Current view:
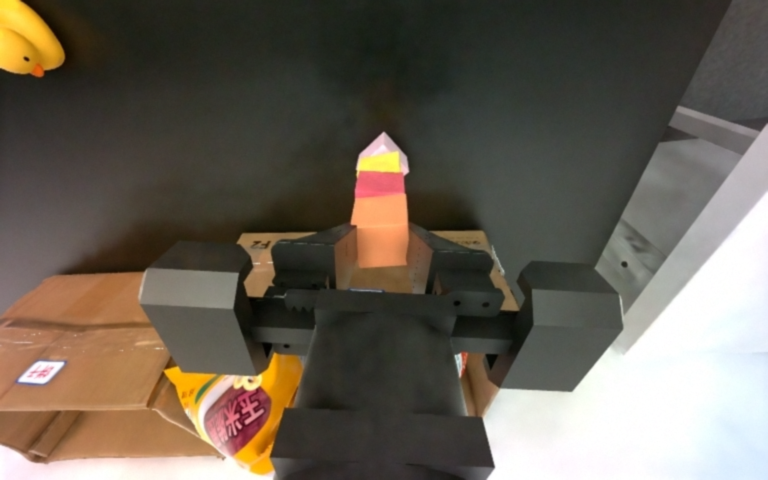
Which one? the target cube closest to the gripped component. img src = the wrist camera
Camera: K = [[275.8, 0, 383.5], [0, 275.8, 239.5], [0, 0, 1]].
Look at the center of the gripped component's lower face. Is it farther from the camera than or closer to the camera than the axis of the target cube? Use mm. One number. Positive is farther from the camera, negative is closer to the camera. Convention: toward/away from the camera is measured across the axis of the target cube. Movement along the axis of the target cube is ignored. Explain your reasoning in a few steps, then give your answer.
Leading end at [383, 215], target cube at [379, 214]
Gap along the axis ≈ 2.1 mm
Pushed straight on, it lands at [383, 214]
Its miss has a component of 0.2 px closer to the camera
Scale that way ≈ 1.13 px/mm
Offset = 0.2 / 1.13 = 0.2 mm
Answer: -0.2
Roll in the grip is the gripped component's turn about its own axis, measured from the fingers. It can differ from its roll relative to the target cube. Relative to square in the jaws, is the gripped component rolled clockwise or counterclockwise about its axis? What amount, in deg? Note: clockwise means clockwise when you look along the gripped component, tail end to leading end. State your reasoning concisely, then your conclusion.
Across its leading end, its midline runs from [359, 217] to [407, 213]
Square in the fingers, that would run from [359, 214] to [407, 217]
So it's rolled about 10° counterclockwise
Answer: counterclockwise, 10°
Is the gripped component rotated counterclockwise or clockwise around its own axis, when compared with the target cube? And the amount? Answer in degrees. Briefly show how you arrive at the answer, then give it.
Across its leading end, its midline runs from [359, 217] to [407, 213]
Matched to the target cube, that would run from [359, 214] to [407, 216]
So it's rolled about 9° counterclockwise
Answer: counterclockwise, 9°
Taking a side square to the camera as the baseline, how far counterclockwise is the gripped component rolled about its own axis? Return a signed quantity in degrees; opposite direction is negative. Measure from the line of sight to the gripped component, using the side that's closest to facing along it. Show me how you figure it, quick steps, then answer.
Across its leading end, its midline runs from [359, 217] to [407, 213]
Square to the camera, that would run from [359, 214] to [407, 217]
So it's rolled about 9° counterclockwise
Answer: 9
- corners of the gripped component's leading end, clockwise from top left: [355, 197], [405, 193], [408, 232], [363, 235]
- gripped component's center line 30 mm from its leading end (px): [382, 242]
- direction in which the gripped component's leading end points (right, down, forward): [0.03, -0.65, 0.76]
